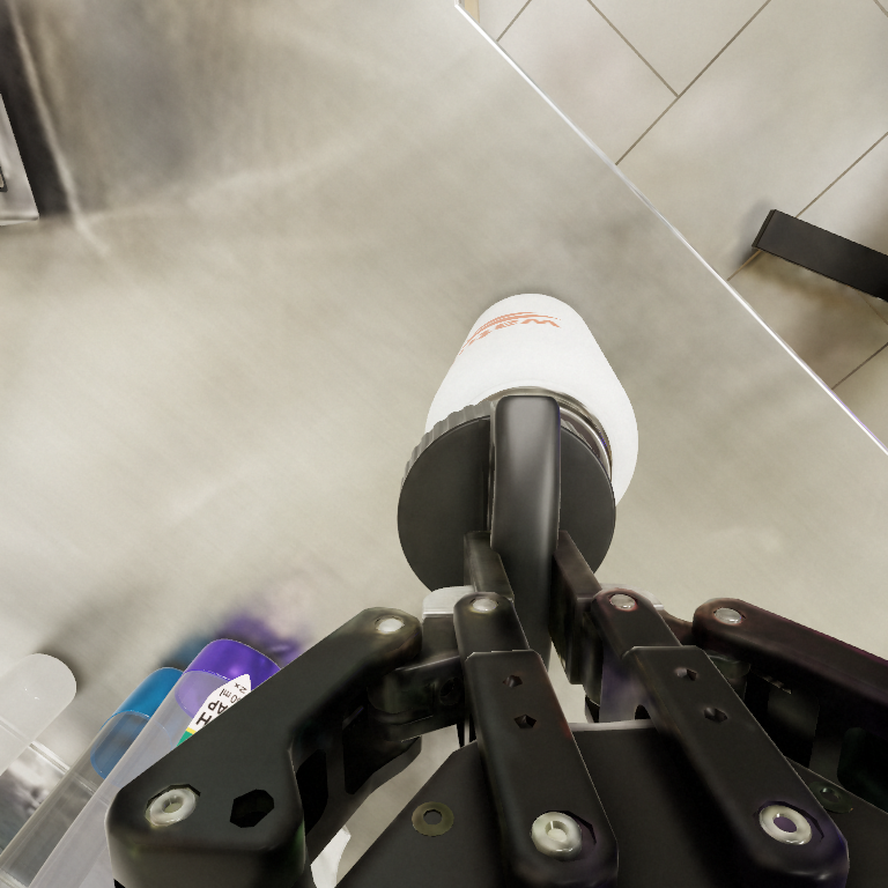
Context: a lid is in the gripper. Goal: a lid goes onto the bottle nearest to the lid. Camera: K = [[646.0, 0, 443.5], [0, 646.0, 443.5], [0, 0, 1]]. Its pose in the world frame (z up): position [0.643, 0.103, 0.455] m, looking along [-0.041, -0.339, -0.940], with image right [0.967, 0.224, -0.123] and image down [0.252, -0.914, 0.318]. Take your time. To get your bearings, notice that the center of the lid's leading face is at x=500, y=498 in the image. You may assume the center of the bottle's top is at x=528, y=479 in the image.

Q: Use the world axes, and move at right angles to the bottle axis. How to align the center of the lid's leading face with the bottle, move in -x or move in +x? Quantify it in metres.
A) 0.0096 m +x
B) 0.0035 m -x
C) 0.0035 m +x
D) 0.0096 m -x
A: A

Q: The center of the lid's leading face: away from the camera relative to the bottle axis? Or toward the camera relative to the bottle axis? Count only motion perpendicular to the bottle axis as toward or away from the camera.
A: toward

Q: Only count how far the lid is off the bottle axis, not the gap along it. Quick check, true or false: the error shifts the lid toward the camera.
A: True

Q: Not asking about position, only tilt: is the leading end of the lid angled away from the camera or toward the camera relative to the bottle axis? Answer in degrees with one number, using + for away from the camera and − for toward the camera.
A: 3

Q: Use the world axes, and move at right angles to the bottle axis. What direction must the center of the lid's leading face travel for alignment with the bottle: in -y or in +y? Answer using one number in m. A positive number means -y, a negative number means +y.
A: -0.0009

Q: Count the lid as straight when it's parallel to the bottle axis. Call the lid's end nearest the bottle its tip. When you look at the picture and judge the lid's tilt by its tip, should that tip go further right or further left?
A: The tip should go further right.

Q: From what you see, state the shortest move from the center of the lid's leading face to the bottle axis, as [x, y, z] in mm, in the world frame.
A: [9.6, 0.9, 0.0]

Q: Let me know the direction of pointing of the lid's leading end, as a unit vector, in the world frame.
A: [-0.11, -0.08, -0.99]

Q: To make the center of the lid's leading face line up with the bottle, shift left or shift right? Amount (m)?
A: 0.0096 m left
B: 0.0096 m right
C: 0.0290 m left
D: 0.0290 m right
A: B

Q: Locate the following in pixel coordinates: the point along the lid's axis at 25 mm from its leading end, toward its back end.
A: x=508, y=527

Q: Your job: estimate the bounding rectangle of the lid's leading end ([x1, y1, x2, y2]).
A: [400, 399, 601, 588]

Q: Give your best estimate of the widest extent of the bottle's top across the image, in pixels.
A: 162

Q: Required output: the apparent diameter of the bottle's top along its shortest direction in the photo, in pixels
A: 148

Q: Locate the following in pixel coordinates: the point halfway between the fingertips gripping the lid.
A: x=514, y=564

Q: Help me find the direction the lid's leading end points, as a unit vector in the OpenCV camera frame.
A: [-0.01, -0.27, 0.96]

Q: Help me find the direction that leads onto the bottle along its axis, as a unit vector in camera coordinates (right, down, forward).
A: [0.12, -0.32, 0.94]

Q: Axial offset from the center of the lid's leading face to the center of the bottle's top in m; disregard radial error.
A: 0.0218 m

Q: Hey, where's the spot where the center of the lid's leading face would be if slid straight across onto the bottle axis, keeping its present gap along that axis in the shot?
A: x=528, y=502

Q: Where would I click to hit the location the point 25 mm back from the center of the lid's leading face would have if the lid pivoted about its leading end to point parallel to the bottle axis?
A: x=497, y=530

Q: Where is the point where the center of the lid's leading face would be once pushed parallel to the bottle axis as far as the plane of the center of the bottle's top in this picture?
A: x=503, y=474

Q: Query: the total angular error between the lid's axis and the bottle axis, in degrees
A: 8
